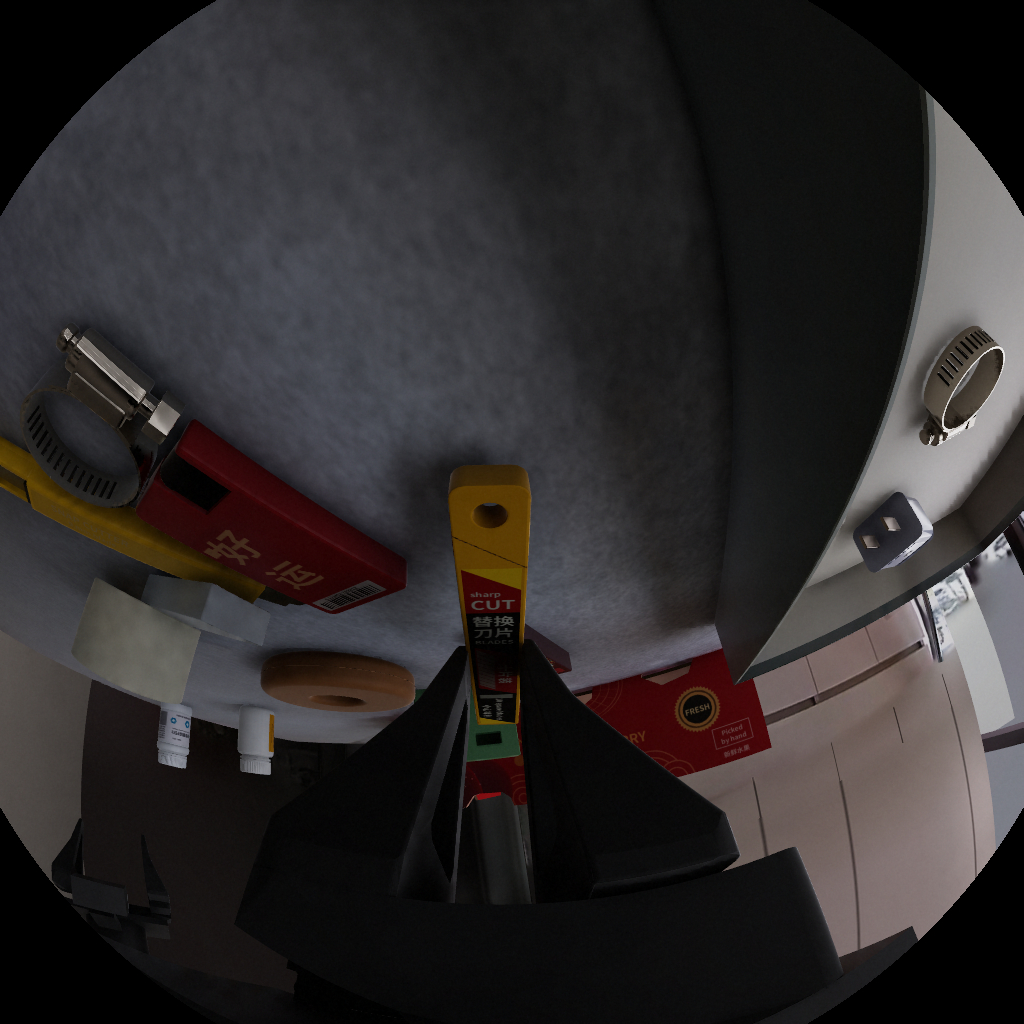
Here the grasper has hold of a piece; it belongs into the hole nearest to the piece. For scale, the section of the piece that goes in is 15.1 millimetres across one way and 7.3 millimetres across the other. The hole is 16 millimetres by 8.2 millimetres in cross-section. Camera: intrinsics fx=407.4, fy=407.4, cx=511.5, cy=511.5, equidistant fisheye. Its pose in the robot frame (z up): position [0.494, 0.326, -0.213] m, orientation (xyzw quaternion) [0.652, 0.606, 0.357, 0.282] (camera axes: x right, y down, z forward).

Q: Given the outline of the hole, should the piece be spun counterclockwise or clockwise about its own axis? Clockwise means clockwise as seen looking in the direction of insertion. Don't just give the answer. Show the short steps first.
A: Across its leading end, its midline runs from (477, 716) to (517, 715)
Matched to the hole, that would run from (477, 718) to (517, 713)
So it's rolled about 6° clockwise
Answer: Counterclockwise
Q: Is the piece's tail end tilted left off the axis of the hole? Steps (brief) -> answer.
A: Leading end at (497, 716)
50 mm back along its center line: (494, 645)
If it were straight, that would be at (507, 690)
The difference has a component of 12.8 px left
At about 3.76 px/mm, that's 12.8 / 3.76 = 3.4 mm
Its tail end leans asin(3.4 / 50) = 4° that way, so its leading end points right
Answer: Yes
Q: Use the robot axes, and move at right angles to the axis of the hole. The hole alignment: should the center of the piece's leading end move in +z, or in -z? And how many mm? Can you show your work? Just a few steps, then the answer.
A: Move right ≈ 0.0 mm, along [0.09, 0.99, 0.12]
Move down in the image ≈ -0.7 mm, along [-0.01, -0.12, 0.99]
z: 0.0 × 0.12 + -0.7 × 0.99 = -0.7 mm
Answer: -z, 0.7 mm
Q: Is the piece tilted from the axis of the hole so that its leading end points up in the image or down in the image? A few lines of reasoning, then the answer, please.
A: Leading end at (497, 716)
50 mm back along its center line: (494, 645)
If it were straight, that would be at (507, 690)
The difference has a component of 46.0 px up in the image
At about 3.55 px/mm, that's 46.0 / 3.55 = 13.0 mm
Its tail end leans asin(13.0 / 50) = 15° that way, so its leading end points down in the image
Answer: Down
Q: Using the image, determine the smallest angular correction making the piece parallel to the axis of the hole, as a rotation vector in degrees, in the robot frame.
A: [1, 15, -2]
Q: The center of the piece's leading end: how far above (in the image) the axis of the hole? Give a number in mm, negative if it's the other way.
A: -0.7
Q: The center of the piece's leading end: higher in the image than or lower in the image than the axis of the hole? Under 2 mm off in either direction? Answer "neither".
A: neither
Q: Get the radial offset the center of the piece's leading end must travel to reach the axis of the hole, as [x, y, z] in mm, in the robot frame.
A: [0.0, 0.0, -0.7]
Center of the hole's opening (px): (488, 738)
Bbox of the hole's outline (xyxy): [475, 730, 502, 745]
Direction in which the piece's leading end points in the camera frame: [-0.01, 0.79, 0.62]
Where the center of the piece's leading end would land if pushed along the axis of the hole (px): (488, 739)
